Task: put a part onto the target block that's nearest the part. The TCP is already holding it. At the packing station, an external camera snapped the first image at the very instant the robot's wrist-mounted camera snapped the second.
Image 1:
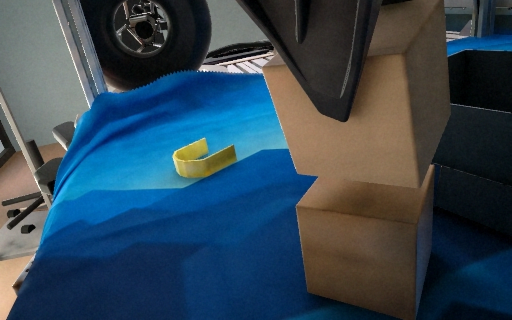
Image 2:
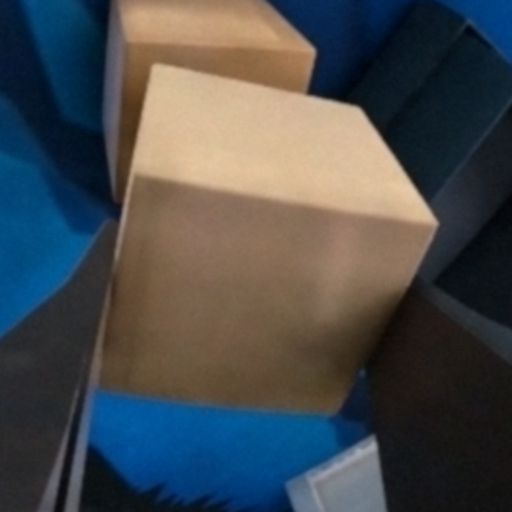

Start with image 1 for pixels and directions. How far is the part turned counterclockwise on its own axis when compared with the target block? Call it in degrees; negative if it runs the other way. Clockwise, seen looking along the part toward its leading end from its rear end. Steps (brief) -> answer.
Across its leading end, its midline runs from (321,141) to (437,147)
Matched to the target block, that would run from (319,144) to (439,144)
So it's rolled about 6° clockwise
=> -6
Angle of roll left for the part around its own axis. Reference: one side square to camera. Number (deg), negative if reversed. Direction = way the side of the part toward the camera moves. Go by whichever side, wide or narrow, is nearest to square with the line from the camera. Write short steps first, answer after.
Across its leading end, its midline runs from (321,141) to (437,147)
Square to the camera, that would run from (315,155) to (437,132)
So it's rolled about 25° left
=> 25
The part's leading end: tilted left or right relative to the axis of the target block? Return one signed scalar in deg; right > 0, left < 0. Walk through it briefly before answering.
Leading end at (373,144)
30 mm back along its center line: (363,92)
If it were straight, that would be at (371,86)
The difference has a component of 8.5 px left
At about 2.22 px/mm, that's 8.5 / 2.22 = 3.8 mm
Its rear end leans asin(3.8 / 30) = 7° that way, so its leading end points right
=> 7
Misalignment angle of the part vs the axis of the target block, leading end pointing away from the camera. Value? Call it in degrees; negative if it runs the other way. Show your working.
Leading end at (373,144)
30 mm back along its center line: (363,92)
If it were straight, that would be at (371,86)
The difference has a component of 3.1 px towards the camera
At about 0.59 px/mm, that's 3.1 / 0.59 = 5.3 mm
Its rear end leans asin(5.3 / 30) = 10° that way, so its leading end points away from the camera
=> 10
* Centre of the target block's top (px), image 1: (367,184)
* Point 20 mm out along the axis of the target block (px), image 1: (366,150)
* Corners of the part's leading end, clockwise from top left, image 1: (341,113), (451,113), (420,189), (296,174)
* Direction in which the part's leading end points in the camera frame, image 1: [0.32, 0.79, 0.51]
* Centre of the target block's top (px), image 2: (212,129)
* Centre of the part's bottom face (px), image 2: (233,179)
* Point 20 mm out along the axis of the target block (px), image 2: (228,163)
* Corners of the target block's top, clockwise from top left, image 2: (125,38), (317,49), (281,200), (113,205)
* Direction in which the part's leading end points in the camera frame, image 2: [-0.08, -0.40, 0.91]
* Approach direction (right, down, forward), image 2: [-0.26, -0.49, 0.83]
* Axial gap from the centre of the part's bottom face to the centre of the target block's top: 22.9 mm
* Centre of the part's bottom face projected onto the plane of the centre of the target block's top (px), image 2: (215,139)
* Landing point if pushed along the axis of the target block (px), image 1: (375,183)
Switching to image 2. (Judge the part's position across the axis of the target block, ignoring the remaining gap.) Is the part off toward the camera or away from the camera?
away from the camera
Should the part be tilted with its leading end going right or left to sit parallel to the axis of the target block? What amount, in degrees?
Left, 8°
